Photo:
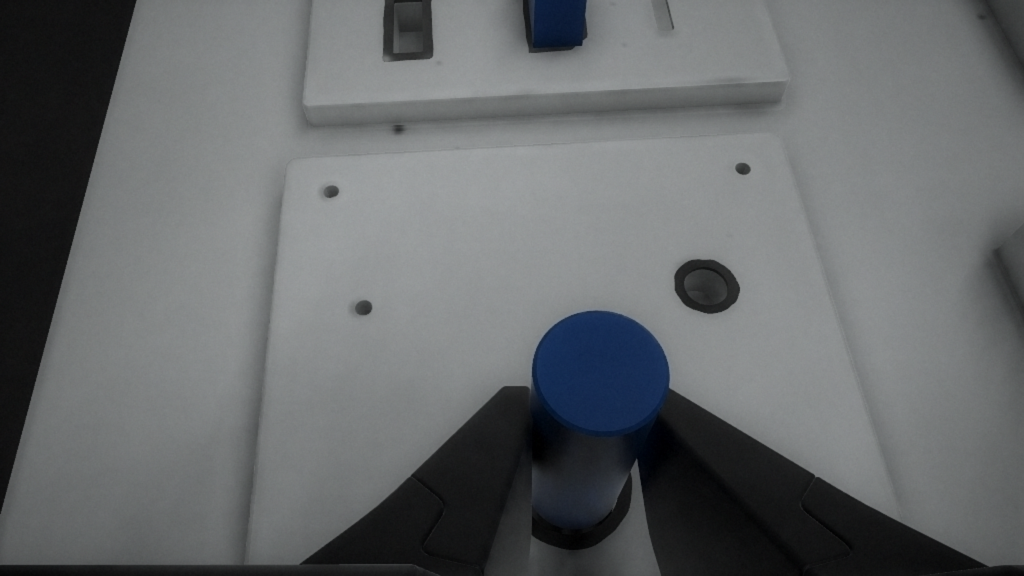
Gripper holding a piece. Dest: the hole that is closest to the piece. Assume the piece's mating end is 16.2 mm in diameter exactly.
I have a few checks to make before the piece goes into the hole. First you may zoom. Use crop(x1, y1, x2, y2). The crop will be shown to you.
crop(470, 316, 730, 576)
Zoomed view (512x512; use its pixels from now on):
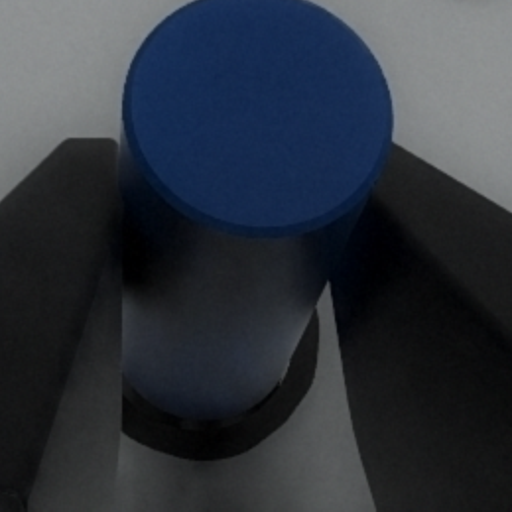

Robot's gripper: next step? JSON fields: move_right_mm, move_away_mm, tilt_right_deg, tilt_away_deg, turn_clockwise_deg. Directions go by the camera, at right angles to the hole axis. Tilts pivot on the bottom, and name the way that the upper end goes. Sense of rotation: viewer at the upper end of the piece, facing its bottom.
{"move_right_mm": -0.4, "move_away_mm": -0.4, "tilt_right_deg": 0, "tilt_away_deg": 0, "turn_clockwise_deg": 0}
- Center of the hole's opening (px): [196, 331]
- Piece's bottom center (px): [201, 327]
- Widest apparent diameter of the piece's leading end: 186 px
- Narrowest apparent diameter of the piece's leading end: 178 px
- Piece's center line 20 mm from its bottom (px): [218, 258]
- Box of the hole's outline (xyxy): [99, 238, 292, 430]
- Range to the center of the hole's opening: 13.6 cm
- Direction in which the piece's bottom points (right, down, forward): [0.00, 0.49, 0.87]

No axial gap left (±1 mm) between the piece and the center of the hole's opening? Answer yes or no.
Yes
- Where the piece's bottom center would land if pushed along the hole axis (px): [200, 328]
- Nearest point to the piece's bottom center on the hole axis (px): [196, 330]
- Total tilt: 0 degrees
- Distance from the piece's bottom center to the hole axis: 0.0005 m
